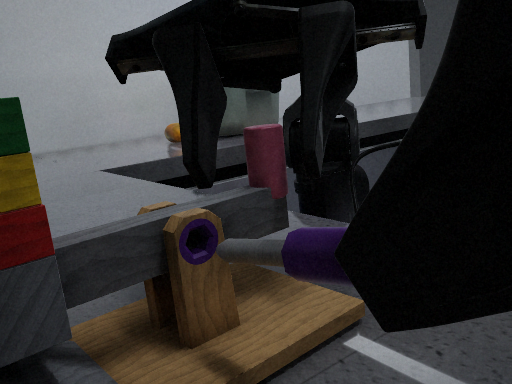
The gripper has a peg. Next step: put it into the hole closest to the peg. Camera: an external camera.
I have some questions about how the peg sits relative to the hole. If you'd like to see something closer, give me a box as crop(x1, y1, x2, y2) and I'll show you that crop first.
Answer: crop(170, 200, 310, 340)
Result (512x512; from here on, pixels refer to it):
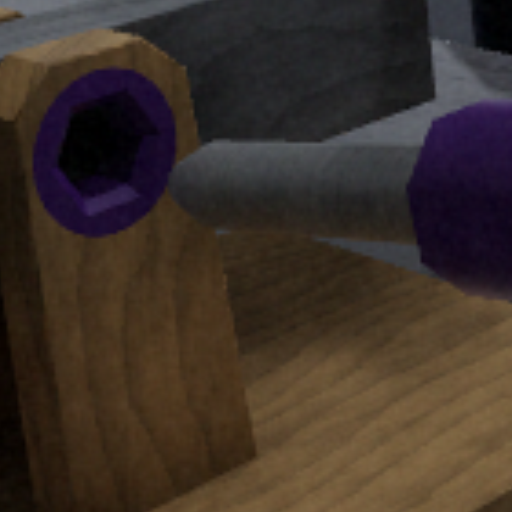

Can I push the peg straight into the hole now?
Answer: Not yet. Swing the peg's back end 9° toward the bottom of the picture, pivoting on its leading end. Shift the peg 0.001 m toward the top of the picture. Then guide it straight in.

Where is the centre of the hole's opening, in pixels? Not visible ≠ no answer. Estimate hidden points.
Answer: [106, 152]

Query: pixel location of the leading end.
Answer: [184, 183]

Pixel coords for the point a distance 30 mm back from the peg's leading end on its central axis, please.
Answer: [412, 194]

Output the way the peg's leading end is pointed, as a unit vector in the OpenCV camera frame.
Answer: [-0.67, 0.06, 0.74]

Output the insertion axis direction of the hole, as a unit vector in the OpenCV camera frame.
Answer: [-0.65, -0.09, 0.76]

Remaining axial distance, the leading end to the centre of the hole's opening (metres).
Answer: 0.013 m

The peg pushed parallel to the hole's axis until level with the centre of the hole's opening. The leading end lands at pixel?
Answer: [105, 157]

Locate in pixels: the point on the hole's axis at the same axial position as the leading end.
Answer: [185, 177]

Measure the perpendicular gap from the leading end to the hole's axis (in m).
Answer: 0.001 m
